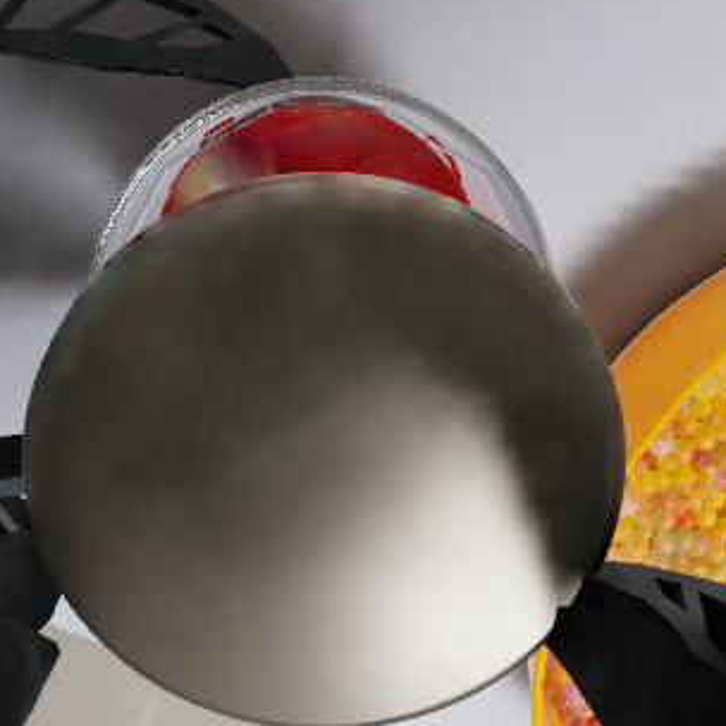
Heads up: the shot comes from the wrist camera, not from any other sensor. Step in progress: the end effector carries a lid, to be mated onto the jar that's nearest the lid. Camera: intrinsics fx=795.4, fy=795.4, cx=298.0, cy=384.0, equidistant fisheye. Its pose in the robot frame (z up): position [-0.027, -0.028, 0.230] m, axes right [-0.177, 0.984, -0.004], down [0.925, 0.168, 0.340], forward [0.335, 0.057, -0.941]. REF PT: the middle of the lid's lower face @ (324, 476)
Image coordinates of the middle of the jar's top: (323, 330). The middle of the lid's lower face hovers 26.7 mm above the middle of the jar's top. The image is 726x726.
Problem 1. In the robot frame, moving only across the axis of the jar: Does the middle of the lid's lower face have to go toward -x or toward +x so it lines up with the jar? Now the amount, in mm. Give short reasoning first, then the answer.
Move to the right ≈ 1.6 mm, along [-0.26, 0.97, 0.00]
Move further from the camera ≈ -14.0 mm, along [0.97, 0.26, 0.00]
x: 1.6 × -0.26 + -14.0 × 0.97 = -14.0 mm
Final answer: -x, 14.0 mm
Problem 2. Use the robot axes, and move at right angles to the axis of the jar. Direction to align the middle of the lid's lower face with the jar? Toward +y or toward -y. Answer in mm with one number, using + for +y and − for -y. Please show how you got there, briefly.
Move to the right ≈ 1.6 mm, along [-0.26, 0.97, 0.00]
Move further from the camera ≈ -14.0 mm, along [0.97, 0.26, 0.00]
y: 1.6 × 0.97 + -14.0 × 0.26 = -2.1 mm
Final answer: -2.1
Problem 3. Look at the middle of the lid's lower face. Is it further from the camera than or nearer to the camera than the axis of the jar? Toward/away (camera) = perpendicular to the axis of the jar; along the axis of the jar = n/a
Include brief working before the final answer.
Leading end at (324, 476), jar at (323, 330)
Gap along the axis ≈ 26.7 mm
Pushed straight on, it lands at (320, 407)
Its miss has a component of 77.3 px further from the camera
Scale that way ≈ 5.53 px/mm
Offset = 77.3 / 5.53 = 14.0 mm
Final answer: Further
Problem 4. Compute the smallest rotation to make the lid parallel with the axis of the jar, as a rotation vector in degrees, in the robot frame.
[-1, 0, 0]
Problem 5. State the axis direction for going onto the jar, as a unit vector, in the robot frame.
[0.00, 0.00, -1.00]
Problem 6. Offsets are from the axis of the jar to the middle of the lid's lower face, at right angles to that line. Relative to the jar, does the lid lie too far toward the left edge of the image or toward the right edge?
It lies too far toward the left edge.
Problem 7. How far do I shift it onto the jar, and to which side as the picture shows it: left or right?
1.6 mm to the right
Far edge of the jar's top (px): (338, 541)
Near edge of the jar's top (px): (304, 81)
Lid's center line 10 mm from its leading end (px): (324, 509)
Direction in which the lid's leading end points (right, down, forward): [0.03, -0.34, 0.94]
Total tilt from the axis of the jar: 1°
